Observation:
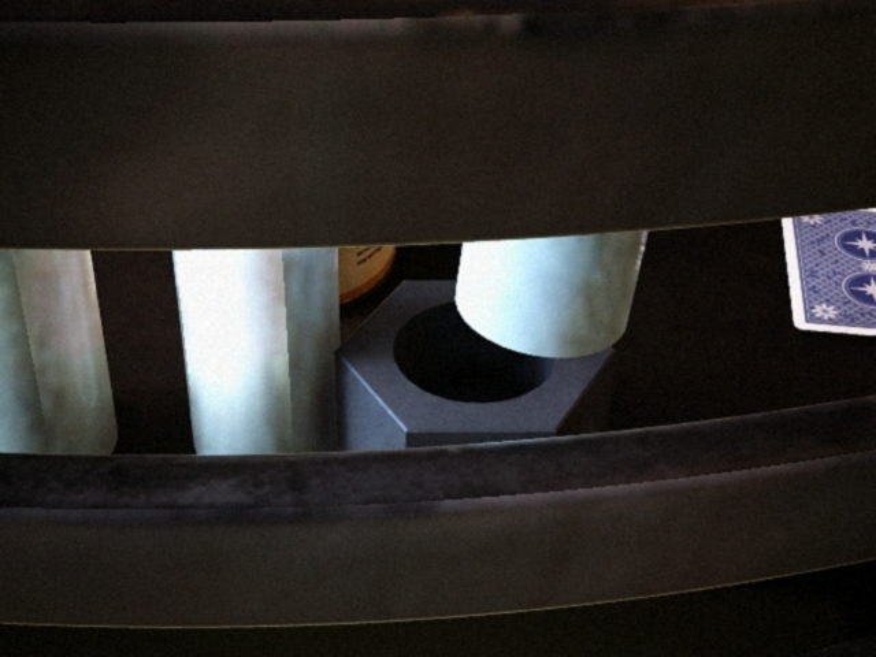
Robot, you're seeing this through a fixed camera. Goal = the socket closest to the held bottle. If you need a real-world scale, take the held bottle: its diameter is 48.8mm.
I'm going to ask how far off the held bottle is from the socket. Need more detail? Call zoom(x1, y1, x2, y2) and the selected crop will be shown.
zoom(310, 60, 790, 540)
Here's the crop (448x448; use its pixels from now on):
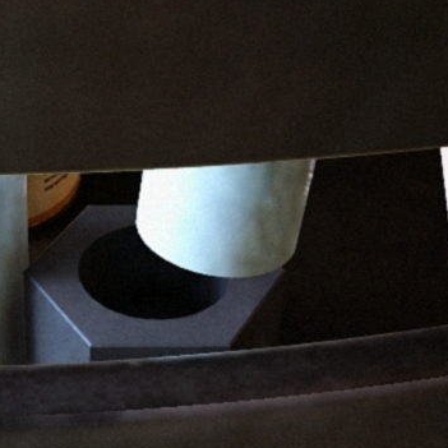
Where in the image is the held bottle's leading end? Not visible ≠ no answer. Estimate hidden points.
[216, 229]
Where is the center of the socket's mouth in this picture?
[155, 269]
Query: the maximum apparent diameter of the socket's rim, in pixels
154 px
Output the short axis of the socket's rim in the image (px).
95 px
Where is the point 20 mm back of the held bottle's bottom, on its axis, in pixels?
[227, 173]
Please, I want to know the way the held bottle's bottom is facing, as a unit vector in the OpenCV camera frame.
[-0.12, 0.81, 0.57]
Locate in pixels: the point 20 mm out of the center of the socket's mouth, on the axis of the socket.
[157, 220]
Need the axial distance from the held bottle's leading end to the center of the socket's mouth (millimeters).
32 mm
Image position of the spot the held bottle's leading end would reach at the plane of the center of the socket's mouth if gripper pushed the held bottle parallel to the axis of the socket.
[210, 309]
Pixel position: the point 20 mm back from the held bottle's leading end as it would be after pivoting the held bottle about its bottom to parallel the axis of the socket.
[220, 174]
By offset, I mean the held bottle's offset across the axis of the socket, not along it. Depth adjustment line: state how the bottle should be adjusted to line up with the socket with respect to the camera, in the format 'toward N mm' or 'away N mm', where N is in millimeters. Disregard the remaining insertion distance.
away 19 mm
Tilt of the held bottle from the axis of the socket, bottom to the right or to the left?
Left
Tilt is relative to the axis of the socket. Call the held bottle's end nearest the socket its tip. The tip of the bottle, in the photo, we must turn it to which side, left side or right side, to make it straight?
right
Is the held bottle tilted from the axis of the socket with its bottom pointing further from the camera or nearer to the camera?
Nearer
